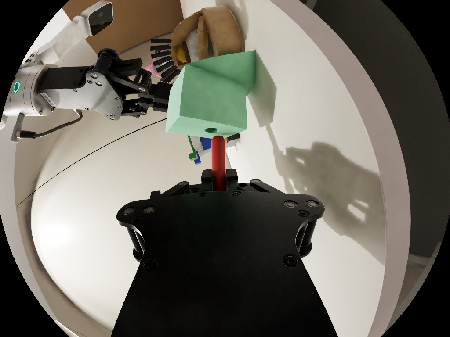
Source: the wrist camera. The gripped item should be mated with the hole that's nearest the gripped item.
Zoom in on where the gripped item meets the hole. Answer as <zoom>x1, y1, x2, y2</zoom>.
<zoom>180, 100, 280, 200</zoom>
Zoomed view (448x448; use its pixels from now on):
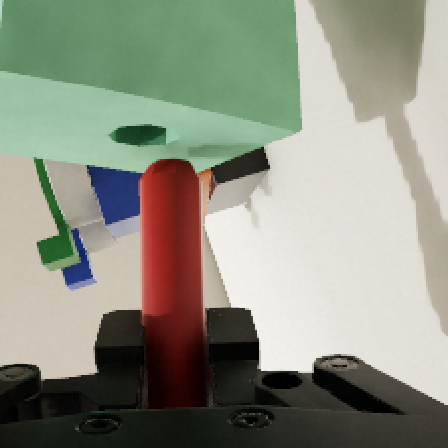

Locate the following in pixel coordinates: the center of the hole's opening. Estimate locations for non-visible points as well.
(143, 135)

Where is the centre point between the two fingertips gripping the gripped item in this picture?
(178, 356)

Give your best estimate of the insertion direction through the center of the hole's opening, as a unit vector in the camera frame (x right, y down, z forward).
[-0.01, -1.00, 0.08]

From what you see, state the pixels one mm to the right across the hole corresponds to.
6.2

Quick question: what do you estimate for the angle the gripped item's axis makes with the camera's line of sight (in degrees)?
73

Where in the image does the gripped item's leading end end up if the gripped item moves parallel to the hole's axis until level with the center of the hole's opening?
(170, 152)

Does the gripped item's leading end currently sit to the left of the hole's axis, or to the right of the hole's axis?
right

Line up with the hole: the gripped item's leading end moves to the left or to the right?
left

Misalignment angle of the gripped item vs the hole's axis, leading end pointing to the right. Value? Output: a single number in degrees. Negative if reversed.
-1

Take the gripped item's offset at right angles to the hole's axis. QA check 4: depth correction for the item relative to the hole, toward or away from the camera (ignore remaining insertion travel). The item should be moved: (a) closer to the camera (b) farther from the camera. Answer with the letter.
a

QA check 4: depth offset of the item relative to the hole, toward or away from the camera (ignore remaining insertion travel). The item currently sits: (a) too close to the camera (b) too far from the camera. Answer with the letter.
b

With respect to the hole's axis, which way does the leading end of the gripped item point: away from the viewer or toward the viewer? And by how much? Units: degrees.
1° away

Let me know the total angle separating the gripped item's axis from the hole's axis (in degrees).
1
